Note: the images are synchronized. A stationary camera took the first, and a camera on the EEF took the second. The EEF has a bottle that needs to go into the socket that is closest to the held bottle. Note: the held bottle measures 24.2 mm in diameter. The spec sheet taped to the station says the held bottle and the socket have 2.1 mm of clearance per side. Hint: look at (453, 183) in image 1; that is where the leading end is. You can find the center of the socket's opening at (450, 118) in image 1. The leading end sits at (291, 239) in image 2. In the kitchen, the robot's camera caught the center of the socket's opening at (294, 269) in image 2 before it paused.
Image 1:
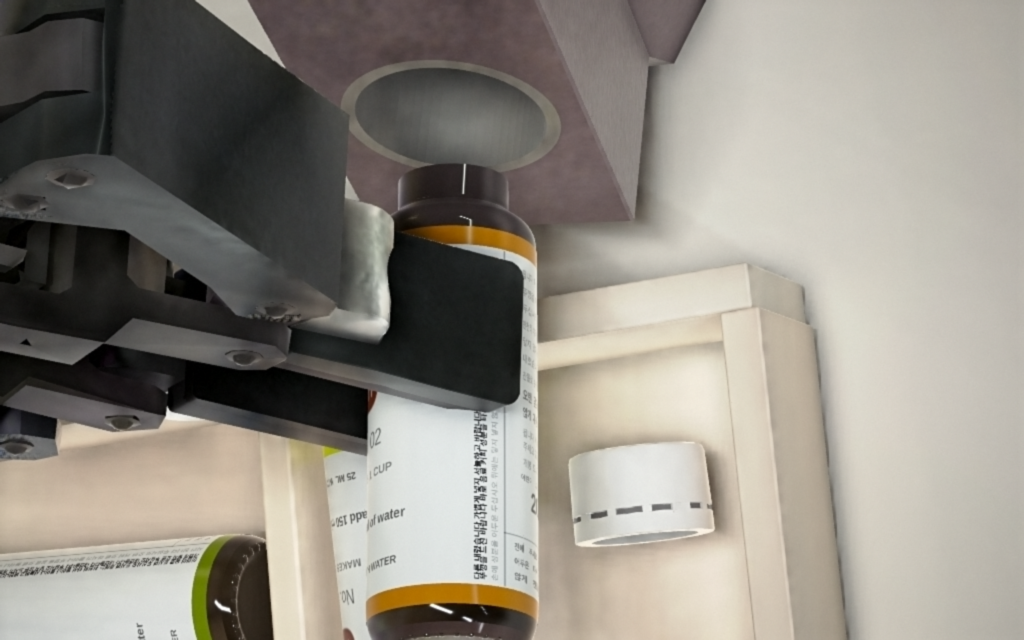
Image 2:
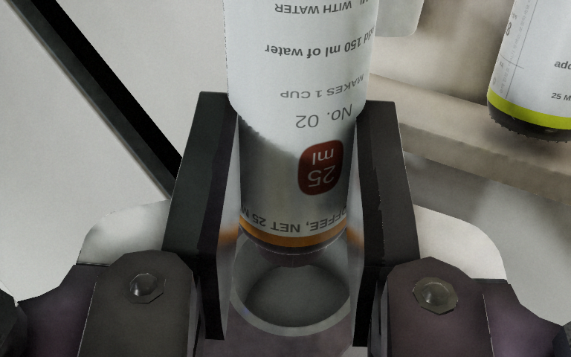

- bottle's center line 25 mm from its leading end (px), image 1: (452, 346)
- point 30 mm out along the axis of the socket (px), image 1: (428, 298)
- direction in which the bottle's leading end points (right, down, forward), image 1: [0.00, -0.95, 0.32]
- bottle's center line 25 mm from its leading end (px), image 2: (294, 150)
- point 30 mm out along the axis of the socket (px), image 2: (287, 190)
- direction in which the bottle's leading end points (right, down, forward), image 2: [-0.02, 0.75, 0.66]
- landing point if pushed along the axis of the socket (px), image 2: (293, 263)
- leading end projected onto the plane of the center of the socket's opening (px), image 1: (460, 122)

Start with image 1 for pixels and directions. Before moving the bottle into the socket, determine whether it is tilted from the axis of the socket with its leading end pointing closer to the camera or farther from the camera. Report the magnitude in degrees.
8.0° closer

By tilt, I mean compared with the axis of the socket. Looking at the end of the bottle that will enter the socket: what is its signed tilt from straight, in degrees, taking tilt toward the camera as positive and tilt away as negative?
8.0°

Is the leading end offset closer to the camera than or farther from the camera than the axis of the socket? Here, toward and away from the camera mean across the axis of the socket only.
farther

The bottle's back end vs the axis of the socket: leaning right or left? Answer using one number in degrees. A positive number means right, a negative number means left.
6.2

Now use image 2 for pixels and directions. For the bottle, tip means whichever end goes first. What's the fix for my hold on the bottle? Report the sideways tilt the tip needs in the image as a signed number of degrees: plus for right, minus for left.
4.6°

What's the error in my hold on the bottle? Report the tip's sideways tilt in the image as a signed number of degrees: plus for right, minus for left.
-4.6°

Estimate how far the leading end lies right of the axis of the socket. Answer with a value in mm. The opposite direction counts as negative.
-0.1
